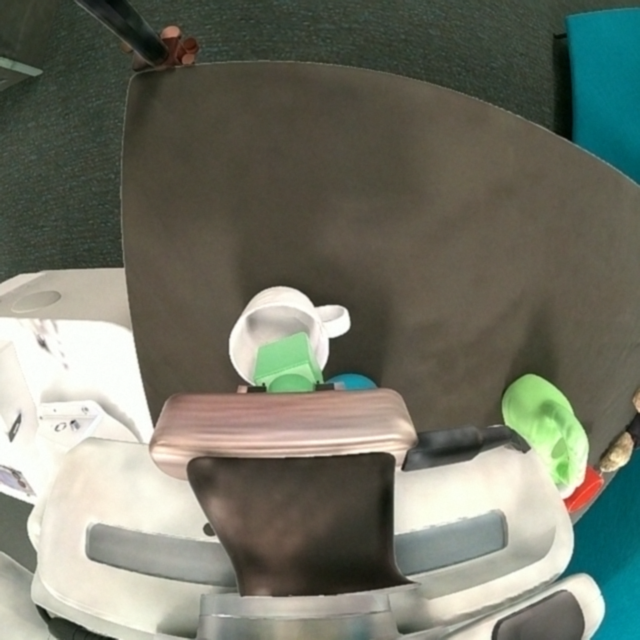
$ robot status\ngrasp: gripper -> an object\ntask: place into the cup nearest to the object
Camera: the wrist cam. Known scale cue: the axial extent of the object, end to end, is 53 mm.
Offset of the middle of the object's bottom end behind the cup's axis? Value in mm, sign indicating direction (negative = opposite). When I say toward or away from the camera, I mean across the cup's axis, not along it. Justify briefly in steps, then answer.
Leading end at (290, 359), cup at (279, 350)
Gap along the axis ≈ 0.8 mm
Pushed straight in, it lands at (290, 359)
Its miss has a component of 8.5 px away from the viewer
Scale that way ≈ 1.4 px/mm
Offset = 8.5 / 1.4 = 6.1 mm
=> 6.1

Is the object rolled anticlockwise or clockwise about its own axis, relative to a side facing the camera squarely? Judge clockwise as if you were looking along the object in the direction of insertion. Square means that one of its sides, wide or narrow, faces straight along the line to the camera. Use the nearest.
anticlockwise

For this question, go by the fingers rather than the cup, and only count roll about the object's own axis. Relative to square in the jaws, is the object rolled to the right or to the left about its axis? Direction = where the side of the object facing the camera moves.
left
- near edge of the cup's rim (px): (279, 305)
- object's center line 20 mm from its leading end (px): (290, 377)
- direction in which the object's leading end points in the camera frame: [-0.10, -0.40, 0.91]
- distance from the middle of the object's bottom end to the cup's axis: 9.0 mm
